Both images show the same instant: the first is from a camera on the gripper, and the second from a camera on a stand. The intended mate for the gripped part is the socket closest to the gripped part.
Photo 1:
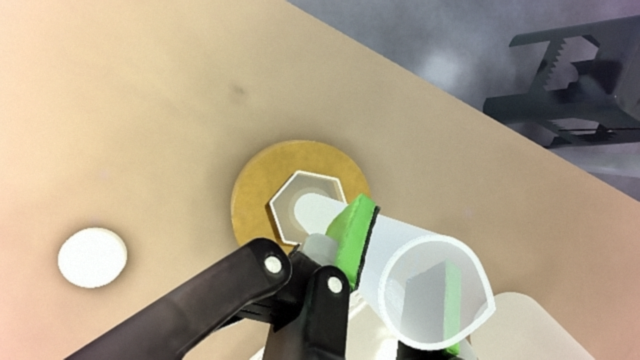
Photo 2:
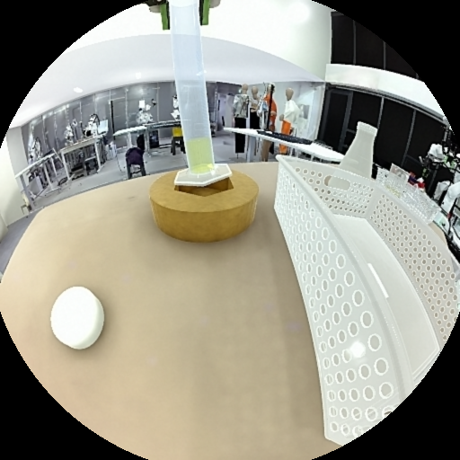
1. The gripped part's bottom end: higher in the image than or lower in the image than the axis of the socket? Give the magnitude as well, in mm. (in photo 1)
higher, 4.5 mm
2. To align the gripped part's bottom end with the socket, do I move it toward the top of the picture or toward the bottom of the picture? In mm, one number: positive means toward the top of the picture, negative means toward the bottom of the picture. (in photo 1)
-4.5
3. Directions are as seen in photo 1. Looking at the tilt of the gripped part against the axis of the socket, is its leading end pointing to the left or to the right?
right
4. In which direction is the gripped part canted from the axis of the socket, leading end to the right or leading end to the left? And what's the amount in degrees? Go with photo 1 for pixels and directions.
right, 5.3 degrees
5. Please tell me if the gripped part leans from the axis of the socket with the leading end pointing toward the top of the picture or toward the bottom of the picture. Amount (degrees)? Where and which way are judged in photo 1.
down, 6.5 degrees
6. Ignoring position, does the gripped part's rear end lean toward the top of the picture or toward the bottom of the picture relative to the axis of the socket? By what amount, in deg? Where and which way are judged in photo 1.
up, 6.5 degrees
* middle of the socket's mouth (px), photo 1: [305, 212]
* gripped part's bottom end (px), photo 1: [310, 209]
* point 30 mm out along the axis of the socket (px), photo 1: [313, 220]
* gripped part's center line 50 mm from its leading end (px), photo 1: [319, 215]
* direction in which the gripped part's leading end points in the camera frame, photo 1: [-0.17, -0.02, 0.99]
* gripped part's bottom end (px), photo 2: [202, 174]
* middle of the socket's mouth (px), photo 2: [203, 182]
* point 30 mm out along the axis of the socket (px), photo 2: [203, 158]
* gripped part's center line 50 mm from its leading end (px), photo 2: [197, 135]
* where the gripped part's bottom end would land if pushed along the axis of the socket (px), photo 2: [202, 180]
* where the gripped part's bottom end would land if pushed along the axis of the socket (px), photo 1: [308, 208]
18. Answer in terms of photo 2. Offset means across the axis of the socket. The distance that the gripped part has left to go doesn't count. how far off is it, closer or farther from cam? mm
farther, 5.4 mm
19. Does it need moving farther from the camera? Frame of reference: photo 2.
No.
